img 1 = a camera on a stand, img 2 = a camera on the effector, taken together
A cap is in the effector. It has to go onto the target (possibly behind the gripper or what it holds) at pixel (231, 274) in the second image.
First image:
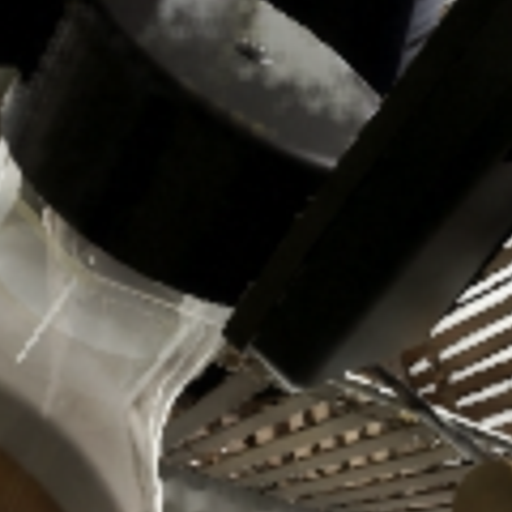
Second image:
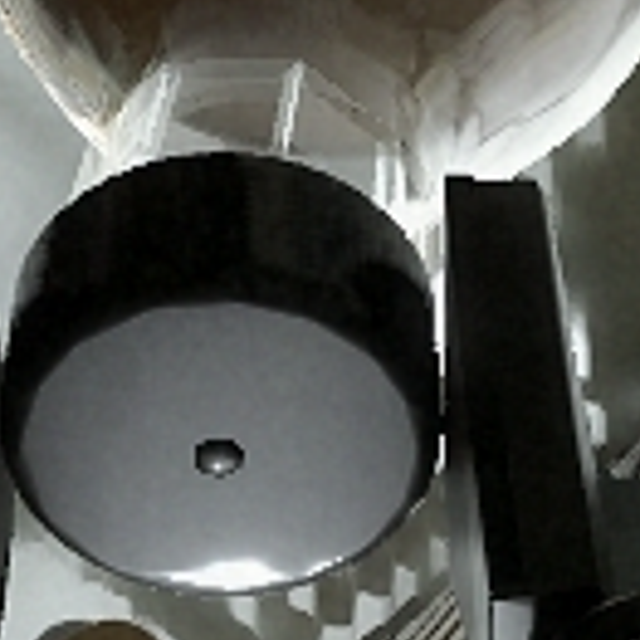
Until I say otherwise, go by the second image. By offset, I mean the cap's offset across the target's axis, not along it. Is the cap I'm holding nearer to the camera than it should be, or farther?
It's farther than it should be.
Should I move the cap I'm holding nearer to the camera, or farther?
I should move it nearer.
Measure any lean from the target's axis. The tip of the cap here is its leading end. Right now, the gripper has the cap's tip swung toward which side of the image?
Left
